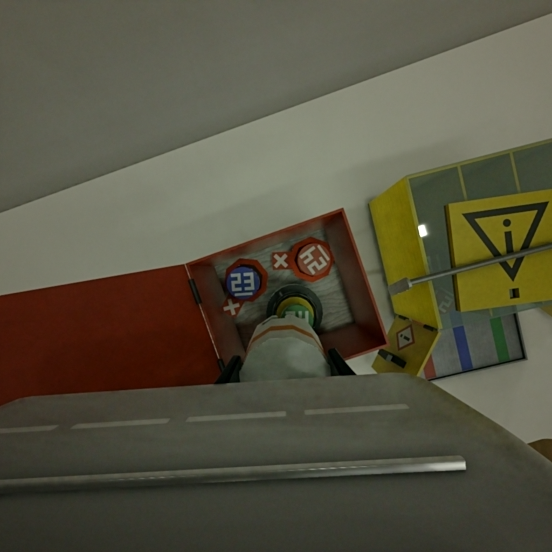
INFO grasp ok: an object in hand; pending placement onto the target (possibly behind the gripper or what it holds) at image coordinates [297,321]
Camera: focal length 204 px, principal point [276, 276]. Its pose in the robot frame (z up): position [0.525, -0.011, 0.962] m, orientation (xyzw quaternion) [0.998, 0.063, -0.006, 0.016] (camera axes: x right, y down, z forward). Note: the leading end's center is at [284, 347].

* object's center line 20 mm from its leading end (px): [284, 359]
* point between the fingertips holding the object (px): [284, 365]
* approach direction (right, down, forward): [0.01, -0.03, 1.00]
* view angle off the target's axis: 15°
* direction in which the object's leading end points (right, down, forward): [0.03, -0.13, 0.99]
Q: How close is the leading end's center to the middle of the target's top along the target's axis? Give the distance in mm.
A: Unclear from this far: roughly 7 to 29 mm. A closer look would settle it.
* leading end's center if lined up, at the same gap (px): [298, 326]
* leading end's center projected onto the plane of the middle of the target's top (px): [283, 340]
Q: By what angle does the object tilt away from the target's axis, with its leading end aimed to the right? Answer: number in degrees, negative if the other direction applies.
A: 2
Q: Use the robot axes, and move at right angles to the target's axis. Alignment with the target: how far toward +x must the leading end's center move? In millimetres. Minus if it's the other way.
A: 11
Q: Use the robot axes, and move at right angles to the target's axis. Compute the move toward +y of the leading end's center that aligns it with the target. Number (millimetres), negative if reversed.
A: 21
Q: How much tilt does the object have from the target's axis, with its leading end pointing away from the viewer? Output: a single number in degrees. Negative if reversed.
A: -5
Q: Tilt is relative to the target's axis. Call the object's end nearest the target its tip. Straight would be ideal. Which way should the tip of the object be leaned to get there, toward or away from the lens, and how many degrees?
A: Away from the lens, 5°
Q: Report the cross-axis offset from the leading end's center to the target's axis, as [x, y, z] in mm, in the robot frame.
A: [10.6, 21.0, 0.0]
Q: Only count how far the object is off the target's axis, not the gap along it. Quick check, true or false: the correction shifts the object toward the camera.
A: True
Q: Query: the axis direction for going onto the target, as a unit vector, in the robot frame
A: [0.00, 0.00, -1.00]
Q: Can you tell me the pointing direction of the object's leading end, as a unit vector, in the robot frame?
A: [0.00, 0.10, -1.00]
